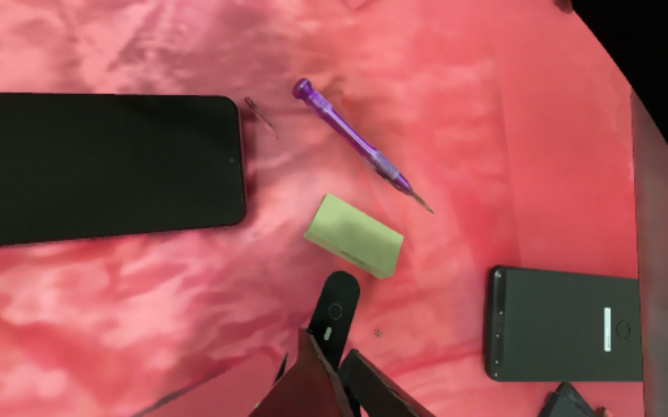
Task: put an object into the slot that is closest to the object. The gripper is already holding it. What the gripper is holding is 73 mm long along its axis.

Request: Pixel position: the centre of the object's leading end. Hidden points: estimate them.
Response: (347, 272)
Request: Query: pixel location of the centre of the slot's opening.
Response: (356, 259)
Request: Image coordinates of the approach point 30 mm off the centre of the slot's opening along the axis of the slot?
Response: (334, 317)
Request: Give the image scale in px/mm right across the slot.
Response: 1.9
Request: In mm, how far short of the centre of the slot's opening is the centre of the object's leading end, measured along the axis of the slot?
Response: 10.9 mm
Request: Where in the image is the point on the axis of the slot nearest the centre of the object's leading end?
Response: (349, 279)
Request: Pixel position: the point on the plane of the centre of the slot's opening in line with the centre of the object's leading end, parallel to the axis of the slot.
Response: (355, 252)
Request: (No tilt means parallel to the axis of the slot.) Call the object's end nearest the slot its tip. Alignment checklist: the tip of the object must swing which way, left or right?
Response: right
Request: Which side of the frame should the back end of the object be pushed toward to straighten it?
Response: Left
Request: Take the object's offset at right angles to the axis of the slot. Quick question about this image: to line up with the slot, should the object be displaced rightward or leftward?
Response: It should be displaced rightward.
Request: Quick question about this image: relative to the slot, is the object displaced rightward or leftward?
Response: It's displaced leftward.
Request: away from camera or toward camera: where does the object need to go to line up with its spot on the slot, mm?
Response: away from camera, 9.0 mm
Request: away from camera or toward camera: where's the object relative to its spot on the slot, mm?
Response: toward camera, 9.0 mm
